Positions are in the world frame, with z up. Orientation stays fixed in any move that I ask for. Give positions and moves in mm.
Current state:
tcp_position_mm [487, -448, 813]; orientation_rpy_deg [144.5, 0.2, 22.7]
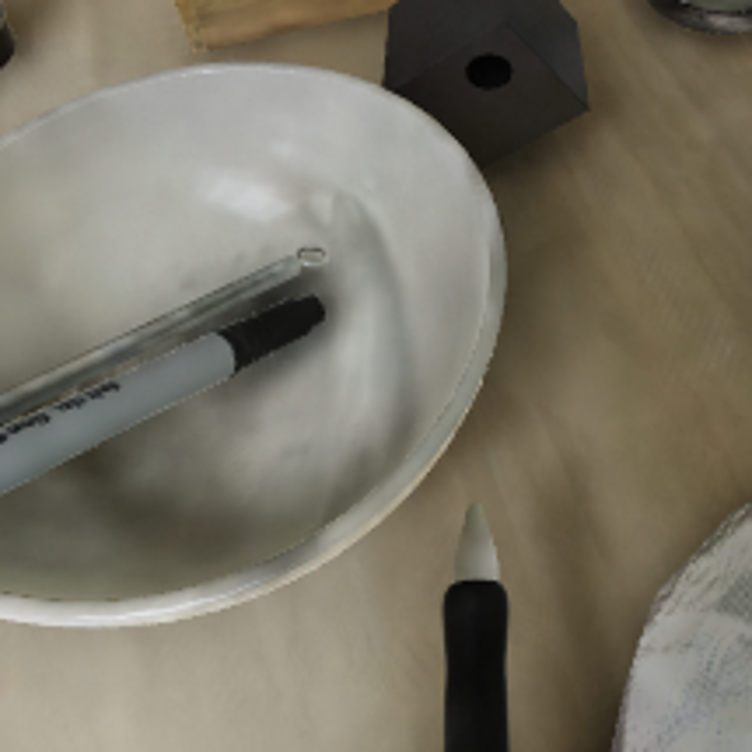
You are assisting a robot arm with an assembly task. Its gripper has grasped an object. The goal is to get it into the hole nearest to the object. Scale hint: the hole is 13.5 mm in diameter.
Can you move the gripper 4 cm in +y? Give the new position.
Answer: [487, -408, 813]
